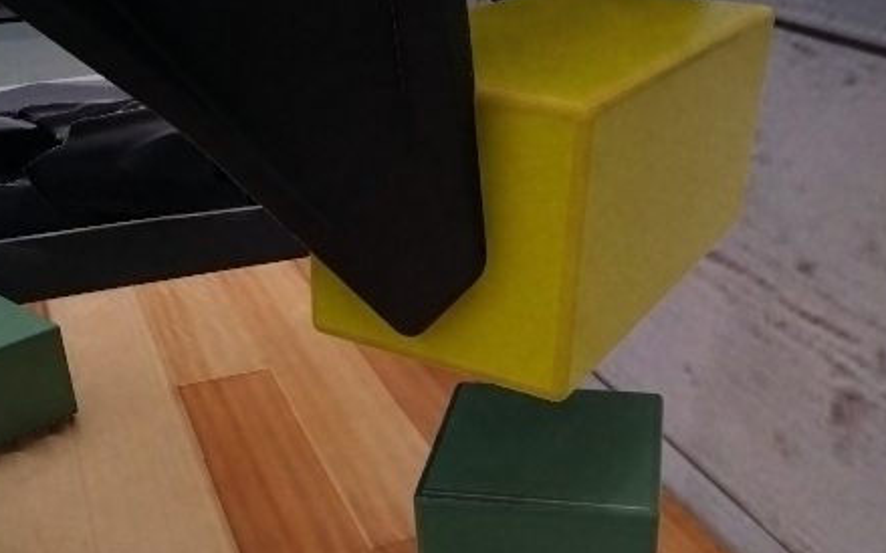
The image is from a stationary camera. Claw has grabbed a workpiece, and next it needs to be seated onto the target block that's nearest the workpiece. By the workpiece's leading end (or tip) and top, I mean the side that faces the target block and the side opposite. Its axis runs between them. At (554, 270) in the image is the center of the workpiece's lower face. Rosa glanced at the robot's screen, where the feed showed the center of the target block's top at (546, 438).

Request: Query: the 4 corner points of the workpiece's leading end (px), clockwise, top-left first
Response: (307, 334), (550, 182), (741, 222), (561, 410)
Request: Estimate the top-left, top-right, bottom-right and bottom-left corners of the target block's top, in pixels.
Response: (455, 378), (663, 390), (659, 511), (411, 493)
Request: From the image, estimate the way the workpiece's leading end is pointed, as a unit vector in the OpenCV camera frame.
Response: [-0.05, 0.88, 0.48]
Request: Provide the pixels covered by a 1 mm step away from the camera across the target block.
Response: 4.1
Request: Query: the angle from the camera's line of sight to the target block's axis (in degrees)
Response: 59°
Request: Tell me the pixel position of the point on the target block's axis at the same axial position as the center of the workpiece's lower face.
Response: (548, 279)
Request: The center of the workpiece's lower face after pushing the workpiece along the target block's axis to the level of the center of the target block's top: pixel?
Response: (552, 427)
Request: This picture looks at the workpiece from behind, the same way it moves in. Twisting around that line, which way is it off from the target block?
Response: Clockwise.
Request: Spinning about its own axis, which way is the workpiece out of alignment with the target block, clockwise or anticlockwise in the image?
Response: It's out clockwise.
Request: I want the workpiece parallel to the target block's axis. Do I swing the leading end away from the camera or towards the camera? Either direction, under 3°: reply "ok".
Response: ok
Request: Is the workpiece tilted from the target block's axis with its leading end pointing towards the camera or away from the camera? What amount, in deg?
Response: 0°
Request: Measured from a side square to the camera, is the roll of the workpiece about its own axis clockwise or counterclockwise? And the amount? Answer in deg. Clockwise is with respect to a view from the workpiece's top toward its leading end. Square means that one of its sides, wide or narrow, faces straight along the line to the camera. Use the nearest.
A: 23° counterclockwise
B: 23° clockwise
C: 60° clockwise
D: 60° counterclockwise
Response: B
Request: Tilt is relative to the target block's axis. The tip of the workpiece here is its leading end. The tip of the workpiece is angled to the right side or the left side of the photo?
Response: It is angled to the left side.
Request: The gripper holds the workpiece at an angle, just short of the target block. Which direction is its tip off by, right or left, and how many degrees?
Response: Left, 4 degrees
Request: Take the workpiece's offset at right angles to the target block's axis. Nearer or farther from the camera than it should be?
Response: farther
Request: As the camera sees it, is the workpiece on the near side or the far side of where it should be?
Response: the far side
